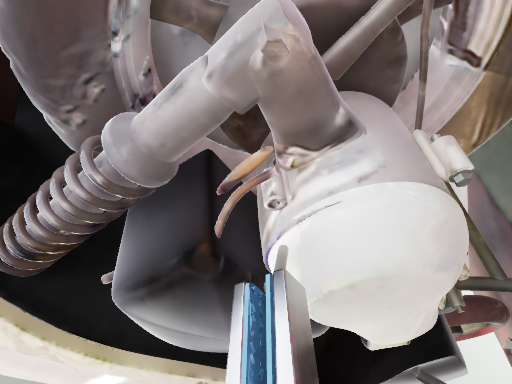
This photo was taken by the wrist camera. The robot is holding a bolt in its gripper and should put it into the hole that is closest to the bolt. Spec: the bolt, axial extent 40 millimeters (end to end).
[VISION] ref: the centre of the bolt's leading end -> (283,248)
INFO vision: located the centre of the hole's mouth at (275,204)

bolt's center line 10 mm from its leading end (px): (281,258)
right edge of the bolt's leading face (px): (288,248)
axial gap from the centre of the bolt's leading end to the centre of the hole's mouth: 30 mm
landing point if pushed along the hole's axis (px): (276,205)
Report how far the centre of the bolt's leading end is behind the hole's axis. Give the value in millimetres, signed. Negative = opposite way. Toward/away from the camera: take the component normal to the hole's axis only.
1
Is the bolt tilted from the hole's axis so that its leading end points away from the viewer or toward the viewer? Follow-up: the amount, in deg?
33° away
